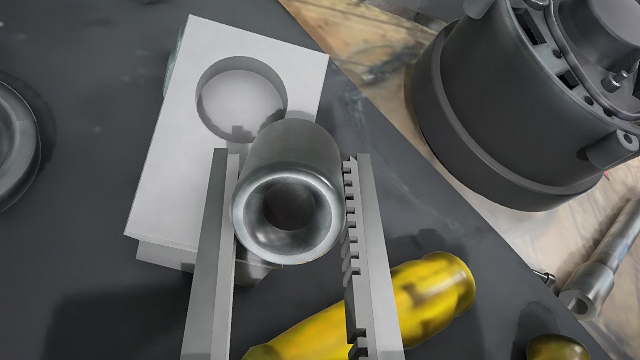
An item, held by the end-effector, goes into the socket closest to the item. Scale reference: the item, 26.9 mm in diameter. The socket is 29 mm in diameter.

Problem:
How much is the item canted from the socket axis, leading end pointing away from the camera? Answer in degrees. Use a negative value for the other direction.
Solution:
36

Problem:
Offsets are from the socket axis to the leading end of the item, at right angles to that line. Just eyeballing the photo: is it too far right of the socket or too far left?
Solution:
It's too far right.

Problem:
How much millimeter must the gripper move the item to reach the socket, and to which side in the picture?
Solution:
21.1 mm to the left

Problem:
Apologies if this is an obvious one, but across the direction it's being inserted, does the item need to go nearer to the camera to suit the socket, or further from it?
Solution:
further
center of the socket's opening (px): x=242, y=99
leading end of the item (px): x=294, y=162
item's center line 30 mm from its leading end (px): x=288, y=208
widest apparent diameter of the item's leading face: 91 px
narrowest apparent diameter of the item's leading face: 85 px
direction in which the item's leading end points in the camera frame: [0.00, -0.40, 0.92]
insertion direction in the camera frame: [-0.20, 0.18, 0.96]
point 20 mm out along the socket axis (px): x=245, y=74
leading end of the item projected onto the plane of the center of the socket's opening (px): x=290, y=168
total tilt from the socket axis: 36 deg
